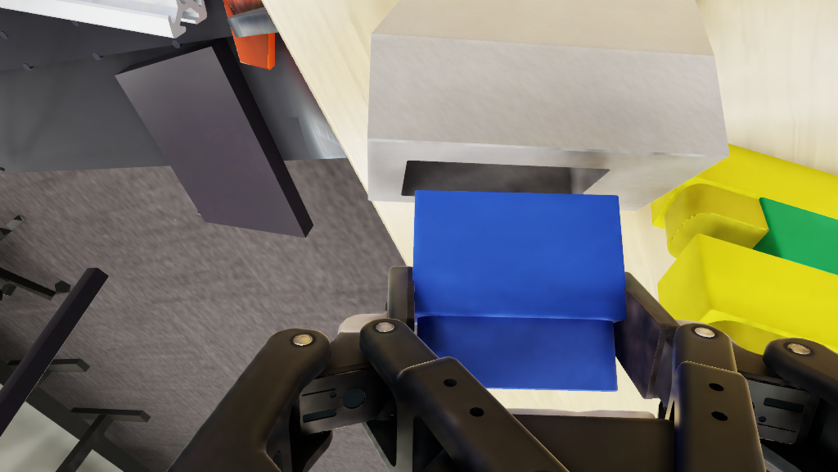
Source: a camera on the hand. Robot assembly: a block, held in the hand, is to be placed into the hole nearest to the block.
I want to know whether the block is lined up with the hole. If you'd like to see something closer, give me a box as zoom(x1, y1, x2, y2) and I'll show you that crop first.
zoom(310, 42, 740, 472)
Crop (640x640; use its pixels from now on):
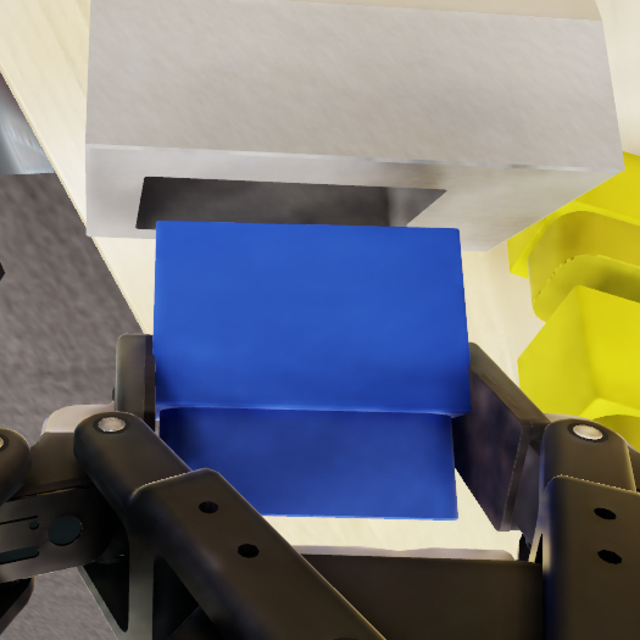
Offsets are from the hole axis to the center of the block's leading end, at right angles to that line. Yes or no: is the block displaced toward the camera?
Yes
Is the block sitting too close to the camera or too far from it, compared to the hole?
Too close
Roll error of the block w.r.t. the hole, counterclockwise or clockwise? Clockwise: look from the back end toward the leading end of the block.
Counterclockwise
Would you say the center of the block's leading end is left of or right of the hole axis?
Right
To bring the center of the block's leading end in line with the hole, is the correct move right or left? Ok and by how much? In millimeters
Left, 3.2 mm
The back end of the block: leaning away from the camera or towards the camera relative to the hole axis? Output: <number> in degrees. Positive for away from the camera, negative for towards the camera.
-1.0
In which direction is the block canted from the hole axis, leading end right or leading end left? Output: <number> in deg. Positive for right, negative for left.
0.7
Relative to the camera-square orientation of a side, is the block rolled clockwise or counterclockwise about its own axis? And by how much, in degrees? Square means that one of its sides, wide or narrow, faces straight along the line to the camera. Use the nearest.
Clockwise, 10.3 deg
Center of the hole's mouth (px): [280, 210]
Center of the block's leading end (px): [295, 248]
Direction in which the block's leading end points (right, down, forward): [0.02, -0.96, 0.27]
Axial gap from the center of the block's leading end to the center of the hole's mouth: 10.0 mm
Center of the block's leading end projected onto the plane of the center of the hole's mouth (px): [293, 206]
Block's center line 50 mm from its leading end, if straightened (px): [303, 474]
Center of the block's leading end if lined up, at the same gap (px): [281, 251]
